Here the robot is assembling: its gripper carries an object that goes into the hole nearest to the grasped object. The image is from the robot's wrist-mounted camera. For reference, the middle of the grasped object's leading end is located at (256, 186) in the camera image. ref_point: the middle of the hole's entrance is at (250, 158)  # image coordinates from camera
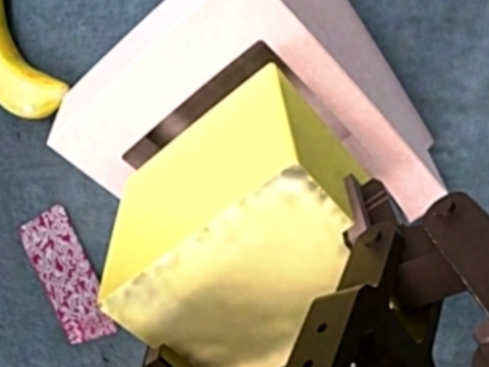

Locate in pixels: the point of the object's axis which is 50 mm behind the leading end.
(266, 272)
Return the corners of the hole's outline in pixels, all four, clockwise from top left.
(118, 156), (260, 37), (377, 160), (243, 251)
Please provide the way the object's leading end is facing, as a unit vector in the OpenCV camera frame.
[-0.09, -0.52, 0.85]
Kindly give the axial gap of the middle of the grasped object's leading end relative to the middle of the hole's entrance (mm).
13.7 mm
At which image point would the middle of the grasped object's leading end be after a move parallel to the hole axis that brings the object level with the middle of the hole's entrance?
(254, 164)
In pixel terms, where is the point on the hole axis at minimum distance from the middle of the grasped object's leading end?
(252, 180)
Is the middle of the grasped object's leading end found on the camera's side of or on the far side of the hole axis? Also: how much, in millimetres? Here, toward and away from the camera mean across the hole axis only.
Far side, 3.4 mm
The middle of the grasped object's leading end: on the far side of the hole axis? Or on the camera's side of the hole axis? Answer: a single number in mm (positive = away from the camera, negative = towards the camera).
3.4
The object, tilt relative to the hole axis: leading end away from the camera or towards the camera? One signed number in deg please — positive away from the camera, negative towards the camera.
7.7
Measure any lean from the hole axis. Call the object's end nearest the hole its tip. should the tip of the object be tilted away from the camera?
no
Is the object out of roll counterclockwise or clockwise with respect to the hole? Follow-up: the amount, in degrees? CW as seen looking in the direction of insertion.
Clockwise, 2.1°
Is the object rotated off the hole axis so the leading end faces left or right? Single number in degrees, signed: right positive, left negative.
0.3
